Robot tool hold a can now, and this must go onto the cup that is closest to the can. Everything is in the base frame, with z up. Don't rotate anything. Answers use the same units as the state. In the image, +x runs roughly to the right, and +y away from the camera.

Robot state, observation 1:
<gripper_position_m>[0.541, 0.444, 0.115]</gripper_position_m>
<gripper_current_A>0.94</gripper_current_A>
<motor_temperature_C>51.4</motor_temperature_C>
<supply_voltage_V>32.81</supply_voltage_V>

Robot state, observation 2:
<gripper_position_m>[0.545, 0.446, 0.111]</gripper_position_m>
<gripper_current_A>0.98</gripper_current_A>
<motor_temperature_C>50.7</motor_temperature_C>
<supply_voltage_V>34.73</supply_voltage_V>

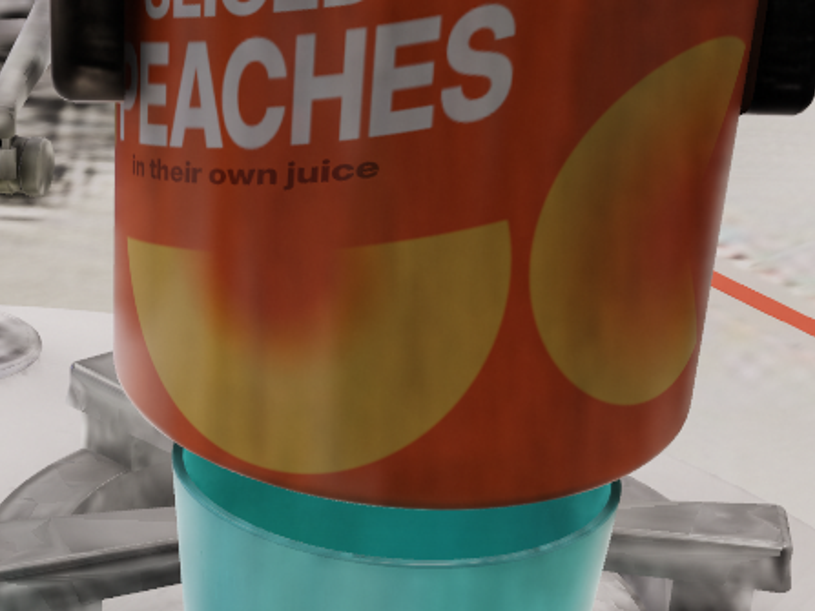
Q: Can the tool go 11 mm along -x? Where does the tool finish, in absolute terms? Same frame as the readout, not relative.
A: [0.534, 0.446, 0.111]

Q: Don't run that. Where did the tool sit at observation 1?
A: [0.541, 0.444, 0.115]

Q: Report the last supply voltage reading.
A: 34.73 V
